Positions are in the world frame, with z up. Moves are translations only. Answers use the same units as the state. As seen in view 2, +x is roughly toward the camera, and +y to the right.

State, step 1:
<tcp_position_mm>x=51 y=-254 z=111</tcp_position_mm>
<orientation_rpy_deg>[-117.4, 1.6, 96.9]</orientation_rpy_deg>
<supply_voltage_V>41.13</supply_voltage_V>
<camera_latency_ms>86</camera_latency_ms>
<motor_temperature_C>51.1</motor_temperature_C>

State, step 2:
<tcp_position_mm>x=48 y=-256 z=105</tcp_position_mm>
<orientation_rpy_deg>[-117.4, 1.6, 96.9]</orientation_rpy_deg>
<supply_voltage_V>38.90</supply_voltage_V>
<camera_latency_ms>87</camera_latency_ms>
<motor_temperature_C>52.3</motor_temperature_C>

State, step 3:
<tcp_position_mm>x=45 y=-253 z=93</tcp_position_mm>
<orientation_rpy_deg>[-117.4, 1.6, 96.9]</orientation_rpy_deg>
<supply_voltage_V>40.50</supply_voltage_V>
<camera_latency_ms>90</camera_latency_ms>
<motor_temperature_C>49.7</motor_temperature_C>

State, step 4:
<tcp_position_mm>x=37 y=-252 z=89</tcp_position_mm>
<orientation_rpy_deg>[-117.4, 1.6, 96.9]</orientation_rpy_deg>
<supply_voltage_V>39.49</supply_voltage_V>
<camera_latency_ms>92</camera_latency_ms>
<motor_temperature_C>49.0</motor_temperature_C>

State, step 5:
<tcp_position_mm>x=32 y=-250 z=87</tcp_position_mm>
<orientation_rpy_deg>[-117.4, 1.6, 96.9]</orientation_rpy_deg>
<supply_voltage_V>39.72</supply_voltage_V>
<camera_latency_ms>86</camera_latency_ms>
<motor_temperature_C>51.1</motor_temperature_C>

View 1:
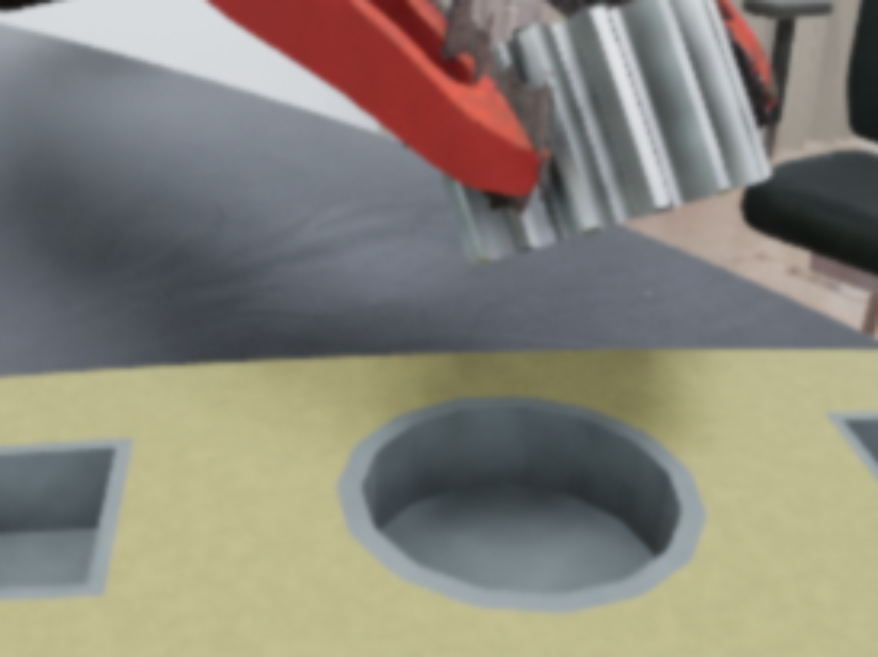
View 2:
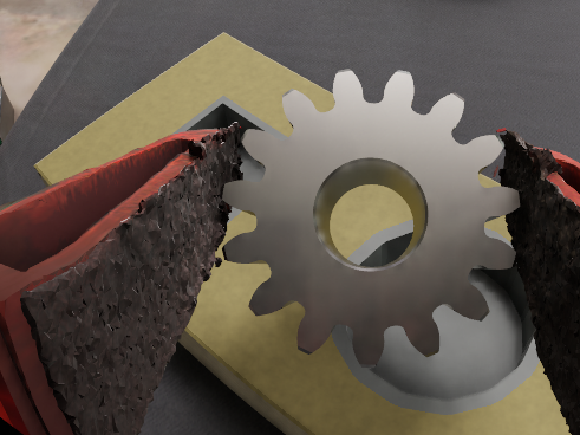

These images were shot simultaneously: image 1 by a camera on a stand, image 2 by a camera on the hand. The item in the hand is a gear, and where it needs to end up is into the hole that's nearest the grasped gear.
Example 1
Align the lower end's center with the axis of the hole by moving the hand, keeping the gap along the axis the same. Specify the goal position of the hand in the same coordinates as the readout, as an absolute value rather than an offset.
x=29 y=-234 z=87

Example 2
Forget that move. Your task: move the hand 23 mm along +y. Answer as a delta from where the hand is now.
x=0 y=23 z=0

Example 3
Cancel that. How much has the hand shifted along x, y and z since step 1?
x=-19 y=4 z=-24

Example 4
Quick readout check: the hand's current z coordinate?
87
